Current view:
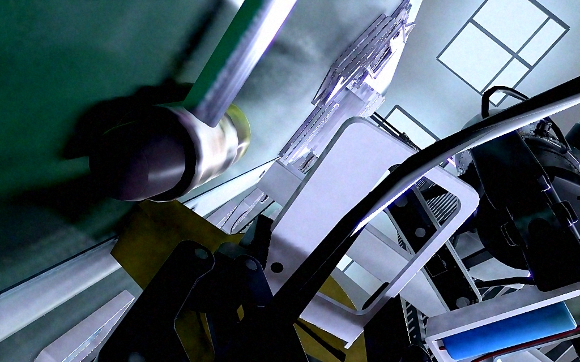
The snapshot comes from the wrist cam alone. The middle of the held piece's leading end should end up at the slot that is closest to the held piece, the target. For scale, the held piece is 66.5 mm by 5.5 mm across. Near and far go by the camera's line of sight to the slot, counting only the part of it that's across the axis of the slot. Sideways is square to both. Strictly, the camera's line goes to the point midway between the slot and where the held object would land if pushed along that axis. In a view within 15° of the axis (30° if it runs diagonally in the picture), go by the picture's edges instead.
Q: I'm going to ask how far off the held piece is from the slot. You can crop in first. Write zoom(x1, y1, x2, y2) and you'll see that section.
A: zoom(140, 162, 340, 362)
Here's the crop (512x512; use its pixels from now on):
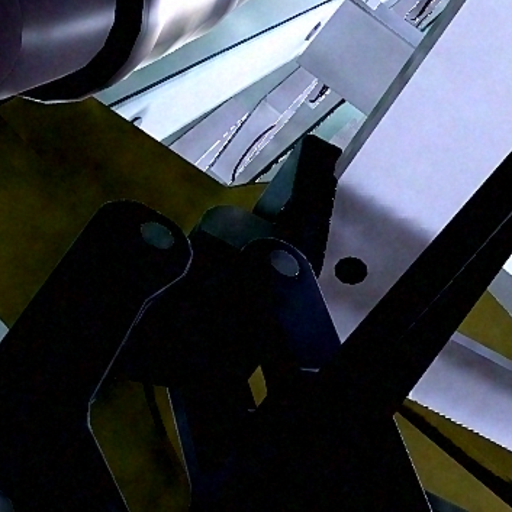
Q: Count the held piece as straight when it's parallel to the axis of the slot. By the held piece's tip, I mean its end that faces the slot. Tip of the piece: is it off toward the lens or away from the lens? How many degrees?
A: Toward the lens, 3°
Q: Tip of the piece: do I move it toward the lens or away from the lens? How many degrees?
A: Away from the lens, 3°
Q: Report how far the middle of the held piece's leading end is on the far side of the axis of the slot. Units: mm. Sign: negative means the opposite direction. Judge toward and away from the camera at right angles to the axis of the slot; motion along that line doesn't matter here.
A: -5
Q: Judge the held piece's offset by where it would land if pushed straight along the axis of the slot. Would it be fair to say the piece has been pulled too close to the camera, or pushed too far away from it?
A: pulled
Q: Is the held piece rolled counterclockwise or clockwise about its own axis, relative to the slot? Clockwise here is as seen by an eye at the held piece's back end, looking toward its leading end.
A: counterclockwise
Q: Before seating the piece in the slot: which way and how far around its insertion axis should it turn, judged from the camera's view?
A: clockwise 16°
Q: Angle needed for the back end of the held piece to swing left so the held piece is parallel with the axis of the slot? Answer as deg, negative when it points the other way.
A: -5
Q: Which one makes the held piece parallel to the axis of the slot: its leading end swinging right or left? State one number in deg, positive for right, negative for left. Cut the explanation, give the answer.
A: -5
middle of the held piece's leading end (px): [385, 394]
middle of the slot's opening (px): [389, 391]
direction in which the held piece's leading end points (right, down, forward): [-0.53, 0.77, 0.37]
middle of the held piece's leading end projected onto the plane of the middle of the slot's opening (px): [377, 402]
